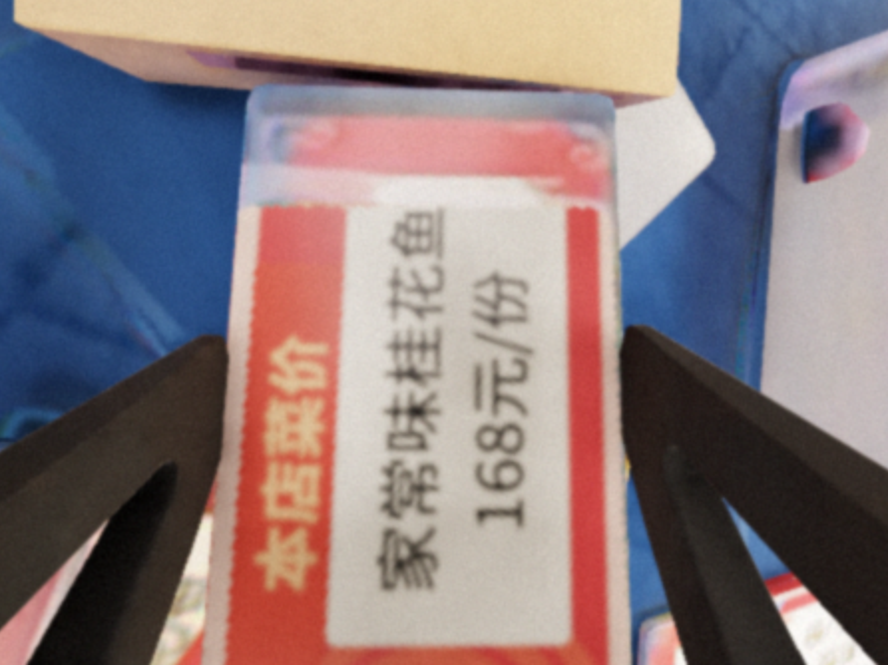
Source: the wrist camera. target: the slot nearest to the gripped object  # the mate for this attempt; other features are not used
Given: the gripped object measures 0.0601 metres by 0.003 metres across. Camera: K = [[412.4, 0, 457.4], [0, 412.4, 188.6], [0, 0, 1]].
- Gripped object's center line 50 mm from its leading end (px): (425, 407)
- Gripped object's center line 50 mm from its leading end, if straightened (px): (422, 385)
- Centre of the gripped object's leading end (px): (434, 91)
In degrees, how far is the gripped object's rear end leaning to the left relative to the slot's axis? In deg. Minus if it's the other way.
-1
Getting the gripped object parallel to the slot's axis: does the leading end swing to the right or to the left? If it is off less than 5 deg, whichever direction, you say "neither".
neither
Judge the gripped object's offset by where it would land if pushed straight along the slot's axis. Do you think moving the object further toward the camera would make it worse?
Yes
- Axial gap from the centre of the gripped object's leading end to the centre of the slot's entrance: 2.5 mm
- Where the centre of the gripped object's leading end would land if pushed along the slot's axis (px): (434, 76)
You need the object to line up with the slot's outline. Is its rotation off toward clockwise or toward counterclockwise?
It's off toward counterclockwise.
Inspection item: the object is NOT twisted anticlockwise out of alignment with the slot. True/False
False
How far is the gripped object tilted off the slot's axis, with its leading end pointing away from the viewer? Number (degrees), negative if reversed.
9
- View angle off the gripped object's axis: 70 deg
